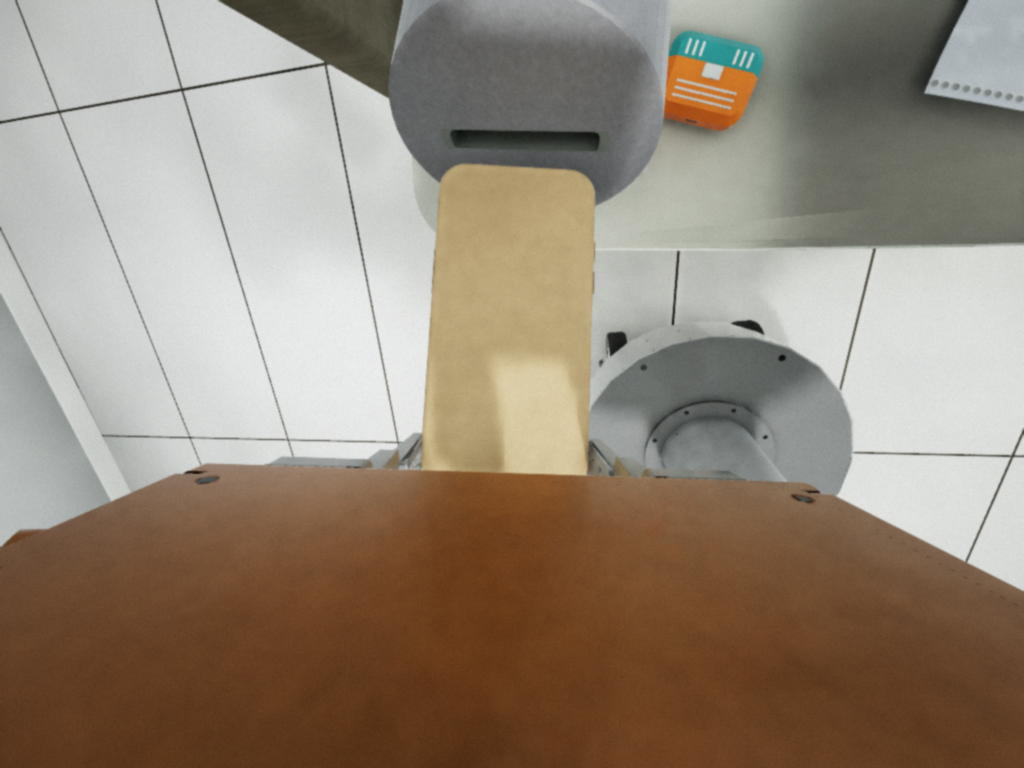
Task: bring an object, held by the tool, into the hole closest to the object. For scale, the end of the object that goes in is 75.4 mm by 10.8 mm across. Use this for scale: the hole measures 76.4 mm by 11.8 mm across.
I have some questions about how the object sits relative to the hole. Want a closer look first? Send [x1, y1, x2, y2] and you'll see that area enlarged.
[230, 20, 690, 480]
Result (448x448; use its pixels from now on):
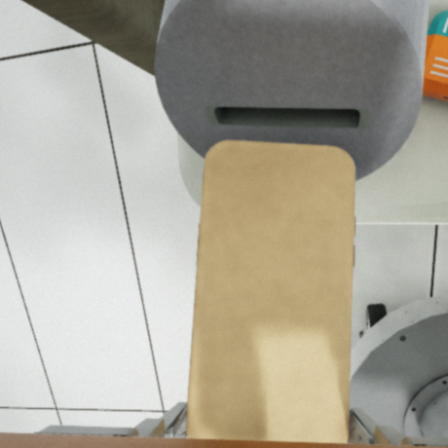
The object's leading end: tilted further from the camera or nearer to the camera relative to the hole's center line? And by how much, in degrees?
nearer, 2 deg
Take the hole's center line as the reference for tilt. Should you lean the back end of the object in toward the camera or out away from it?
toward
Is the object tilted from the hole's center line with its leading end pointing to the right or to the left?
left
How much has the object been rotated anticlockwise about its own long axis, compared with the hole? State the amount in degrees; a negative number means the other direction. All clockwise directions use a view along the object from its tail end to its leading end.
-8
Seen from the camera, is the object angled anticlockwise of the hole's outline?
No
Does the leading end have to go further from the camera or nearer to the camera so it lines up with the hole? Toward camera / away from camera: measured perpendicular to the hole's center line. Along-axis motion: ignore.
further
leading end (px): (281, 147)
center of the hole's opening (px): (285, 117)
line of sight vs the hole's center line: 49 deg
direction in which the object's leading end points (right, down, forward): [0.05, -0.99, 0.10]
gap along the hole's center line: 21 mm
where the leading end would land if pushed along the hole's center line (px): (285, 110)
